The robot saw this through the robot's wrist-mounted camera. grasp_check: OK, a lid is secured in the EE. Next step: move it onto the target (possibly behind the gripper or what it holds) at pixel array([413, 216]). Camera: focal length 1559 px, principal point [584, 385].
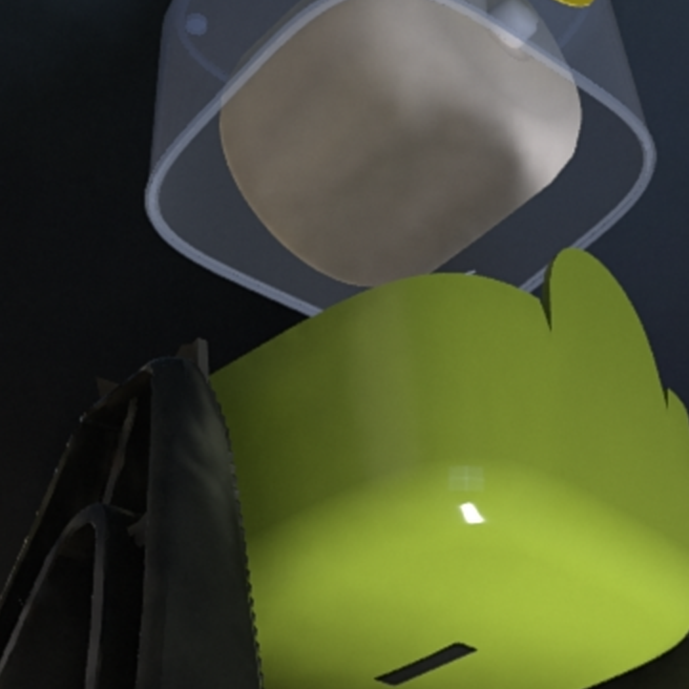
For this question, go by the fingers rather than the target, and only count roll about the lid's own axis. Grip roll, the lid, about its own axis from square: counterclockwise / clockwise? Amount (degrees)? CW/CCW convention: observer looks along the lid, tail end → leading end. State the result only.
10 degrees clockwise
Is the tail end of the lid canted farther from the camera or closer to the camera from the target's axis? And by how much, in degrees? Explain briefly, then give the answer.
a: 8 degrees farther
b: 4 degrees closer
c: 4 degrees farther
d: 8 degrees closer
If it were straight, the lid would be seen about 52° from end-on
It's seen about 56° from end-on
Its tail end leans 56 - 52 = 4° farther from the camera, so its leading end points closer to the camera
=> c
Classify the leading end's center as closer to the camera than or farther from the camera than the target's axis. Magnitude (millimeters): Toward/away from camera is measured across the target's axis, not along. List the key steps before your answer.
Leading end at [398, 363], target at [413, 216]
Gap along the axis ≈ 25.2 mm
Pushed straight on, it lands at [382, 174]
Its miss has a component of 43.8 px closer to the camera
Scale that way ≈ 6.64 px/mm
Offset = 43.8 / 6.64 = 6.6 mm
=> 6.6 mm closer
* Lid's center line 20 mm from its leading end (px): [415, 551]
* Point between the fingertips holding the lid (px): [408, 482]
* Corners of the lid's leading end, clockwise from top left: [196, 441], [564, 234], [620, 277], [260, 471]
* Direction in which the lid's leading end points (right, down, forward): [-0.14, -0.83, 0.54]
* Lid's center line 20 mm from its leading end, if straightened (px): [414, 542]
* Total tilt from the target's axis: 4 degrees
